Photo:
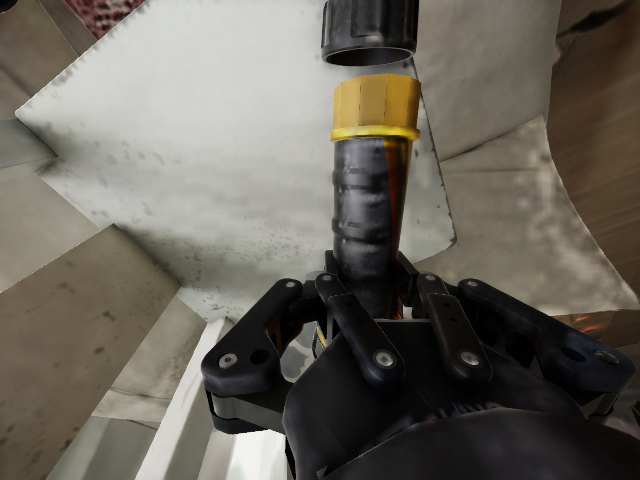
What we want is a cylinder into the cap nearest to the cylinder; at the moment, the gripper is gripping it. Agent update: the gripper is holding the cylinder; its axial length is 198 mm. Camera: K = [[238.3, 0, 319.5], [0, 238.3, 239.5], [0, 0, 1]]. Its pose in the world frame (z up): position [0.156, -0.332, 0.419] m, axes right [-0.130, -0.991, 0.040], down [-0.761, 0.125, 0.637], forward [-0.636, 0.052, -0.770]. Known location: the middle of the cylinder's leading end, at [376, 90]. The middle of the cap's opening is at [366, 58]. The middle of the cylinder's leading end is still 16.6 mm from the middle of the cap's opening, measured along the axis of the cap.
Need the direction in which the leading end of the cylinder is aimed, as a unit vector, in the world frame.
[0.91, -0.15, -0.40]

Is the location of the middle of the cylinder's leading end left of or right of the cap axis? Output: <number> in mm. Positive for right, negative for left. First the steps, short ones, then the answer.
Leading end at [376, 90], cap at [366, 58]
Gap along the axis ≈ 16.6 mm
Pushed straight in, it lands at [379, 52]
Its miss has a component of 12.1 px right
Scale that way ≈ 1.89 px/mm
Offset = 12.1 / 1.89 = 6.4 mm
Answer: 6.4

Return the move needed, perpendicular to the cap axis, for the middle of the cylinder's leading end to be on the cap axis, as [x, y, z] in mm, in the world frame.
[-2.6, 3.7, -14.4]

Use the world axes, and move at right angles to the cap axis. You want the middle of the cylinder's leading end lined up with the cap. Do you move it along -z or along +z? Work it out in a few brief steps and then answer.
Move right ≈ -6.4 mm, along [-0.07, -0.98, 0.21]
Move farther from the camera ≈ 13.7 mm, along [-0.22, -0.19, -0.96]
z: -6.4 × 0.21 + 13.7 × -0.96 = -14.5 mm
Answer: -z

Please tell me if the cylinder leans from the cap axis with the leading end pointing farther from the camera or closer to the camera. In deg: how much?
12° farther

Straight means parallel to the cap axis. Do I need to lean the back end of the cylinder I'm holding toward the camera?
No.

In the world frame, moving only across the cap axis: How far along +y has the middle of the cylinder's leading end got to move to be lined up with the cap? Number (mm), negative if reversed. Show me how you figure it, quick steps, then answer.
Move right ≈ -6.4 mm, along [-0.07, -0.98, 0.21]
Move farther from the camera ≈ 13.7 mm, along [-0.22, -0.19, -0.96]
y: -6.4 × -0.98 + 13.7 × -0.19 = 3.7 mm
Answer: 3.7

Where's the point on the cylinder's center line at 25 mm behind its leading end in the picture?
[372, 139]

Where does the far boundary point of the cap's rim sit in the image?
[367, 65]

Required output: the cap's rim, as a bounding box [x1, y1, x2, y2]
[325, 48, 410, 65]

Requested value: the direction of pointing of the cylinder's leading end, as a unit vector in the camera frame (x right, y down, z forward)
[0.01, -0.96, -0.28]

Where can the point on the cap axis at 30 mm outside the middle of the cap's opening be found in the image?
[363, 117]
